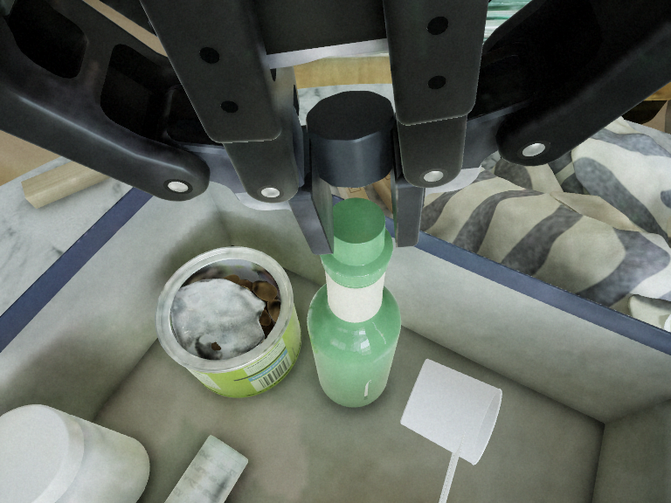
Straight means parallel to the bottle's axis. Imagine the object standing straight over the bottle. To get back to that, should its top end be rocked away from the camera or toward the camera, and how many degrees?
Toward the camera, 6 degrees.

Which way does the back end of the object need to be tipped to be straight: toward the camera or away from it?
The back end needs to be tipped toward the camera.

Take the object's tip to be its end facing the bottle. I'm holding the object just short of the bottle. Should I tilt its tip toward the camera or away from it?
Away from the camera.

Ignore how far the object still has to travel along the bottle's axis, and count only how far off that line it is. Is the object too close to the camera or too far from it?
Too close

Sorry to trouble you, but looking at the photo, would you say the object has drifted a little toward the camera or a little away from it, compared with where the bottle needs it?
toward

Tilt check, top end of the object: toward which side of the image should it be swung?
Right

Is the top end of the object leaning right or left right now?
Left

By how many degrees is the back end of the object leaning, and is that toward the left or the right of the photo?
7°, toward the left.
